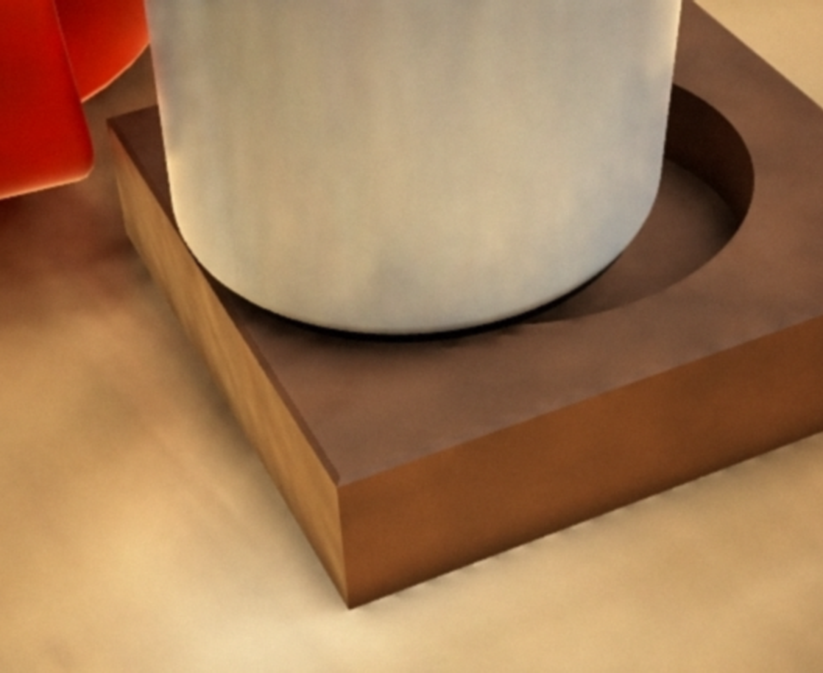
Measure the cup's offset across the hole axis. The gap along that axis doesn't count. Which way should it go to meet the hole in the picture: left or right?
Right

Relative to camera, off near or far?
Near

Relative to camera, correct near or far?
Far

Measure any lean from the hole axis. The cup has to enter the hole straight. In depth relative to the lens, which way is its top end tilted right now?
Toward the lens
